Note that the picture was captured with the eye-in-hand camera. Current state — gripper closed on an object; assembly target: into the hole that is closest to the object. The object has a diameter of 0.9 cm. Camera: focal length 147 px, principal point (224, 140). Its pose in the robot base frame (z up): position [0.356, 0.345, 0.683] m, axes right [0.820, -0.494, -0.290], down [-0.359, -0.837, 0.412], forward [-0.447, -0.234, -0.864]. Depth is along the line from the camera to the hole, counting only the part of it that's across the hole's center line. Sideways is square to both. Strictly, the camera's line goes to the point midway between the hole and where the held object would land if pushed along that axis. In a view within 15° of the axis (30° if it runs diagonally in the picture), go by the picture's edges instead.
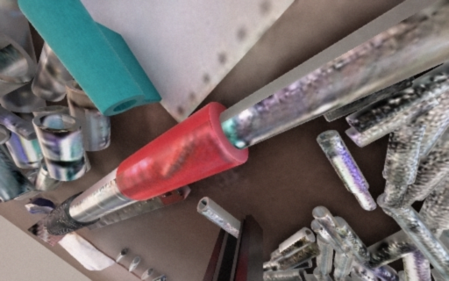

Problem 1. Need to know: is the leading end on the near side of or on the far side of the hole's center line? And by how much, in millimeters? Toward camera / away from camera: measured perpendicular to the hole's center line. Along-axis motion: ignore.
1.9 mm to the far side
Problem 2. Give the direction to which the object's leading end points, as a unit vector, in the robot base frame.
[-0.04, 0.96, 0.29]
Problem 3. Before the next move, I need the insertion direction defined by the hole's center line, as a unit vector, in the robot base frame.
[0.00, 1.00, 0.00]
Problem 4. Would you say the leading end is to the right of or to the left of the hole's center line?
Right
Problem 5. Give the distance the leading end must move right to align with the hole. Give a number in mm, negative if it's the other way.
-2.2
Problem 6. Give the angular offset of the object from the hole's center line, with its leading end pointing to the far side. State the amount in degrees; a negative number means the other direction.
-10
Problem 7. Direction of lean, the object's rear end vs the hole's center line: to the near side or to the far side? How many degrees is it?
10° to the far side
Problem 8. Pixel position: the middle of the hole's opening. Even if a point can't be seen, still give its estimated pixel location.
(125, 105)
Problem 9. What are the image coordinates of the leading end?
(202, 204)
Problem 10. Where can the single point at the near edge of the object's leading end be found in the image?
(206, 208)
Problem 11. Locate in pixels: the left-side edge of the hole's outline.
(113, 111)
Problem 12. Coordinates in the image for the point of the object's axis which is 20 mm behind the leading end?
(224, 219)
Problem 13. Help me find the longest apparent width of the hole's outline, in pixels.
26
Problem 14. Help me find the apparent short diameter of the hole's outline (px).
6
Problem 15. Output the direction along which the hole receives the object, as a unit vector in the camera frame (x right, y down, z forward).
[-0.49, -0.84, -0.23]
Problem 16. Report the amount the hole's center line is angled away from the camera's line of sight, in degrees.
76
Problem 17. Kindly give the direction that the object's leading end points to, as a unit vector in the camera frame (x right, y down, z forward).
[-0.59, -0.67, -0.46]
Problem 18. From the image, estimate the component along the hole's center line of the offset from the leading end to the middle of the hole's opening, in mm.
60.0
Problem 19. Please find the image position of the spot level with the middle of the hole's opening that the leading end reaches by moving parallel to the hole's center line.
(131, 104)
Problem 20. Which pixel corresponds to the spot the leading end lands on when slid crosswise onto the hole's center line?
(200, 208)
